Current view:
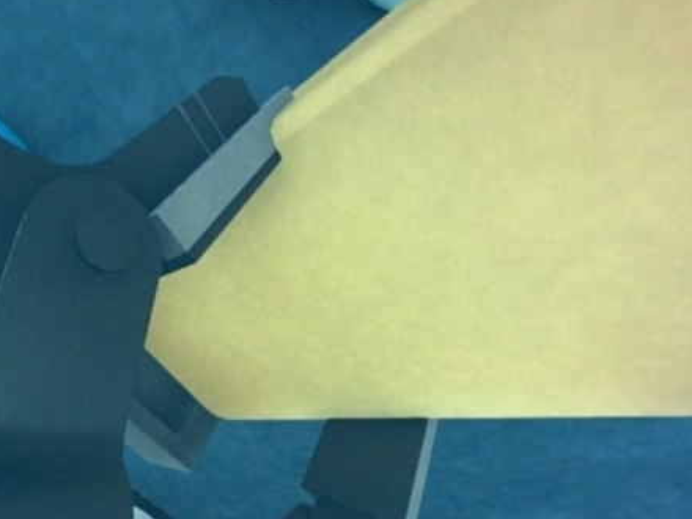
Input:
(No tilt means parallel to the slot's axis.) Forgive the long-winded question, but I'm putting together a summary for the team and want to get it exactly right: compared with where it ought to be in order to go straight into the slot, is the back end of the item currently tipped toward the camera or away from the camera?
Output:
Away
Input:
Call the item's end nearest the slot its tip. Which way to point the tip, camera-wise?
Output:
Away from the camera.
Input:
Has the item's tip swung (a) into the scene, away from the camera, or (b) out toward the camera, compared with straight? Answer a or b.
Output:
b
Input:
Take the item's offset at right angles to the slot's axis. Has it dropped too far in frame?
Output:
No
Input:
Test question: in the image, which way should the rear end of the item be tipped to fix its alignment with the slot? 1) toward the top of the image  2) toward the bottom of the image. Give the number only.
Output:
2
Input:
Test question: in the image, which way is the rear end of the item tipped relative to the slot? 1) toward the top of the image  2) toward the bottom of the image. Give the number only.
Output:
1
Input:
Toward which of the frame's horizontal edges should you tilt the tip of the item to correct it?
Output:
Toward the top edge
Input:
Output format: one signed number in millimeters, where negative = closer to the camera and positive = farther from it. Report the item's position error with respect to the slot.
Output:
2.7
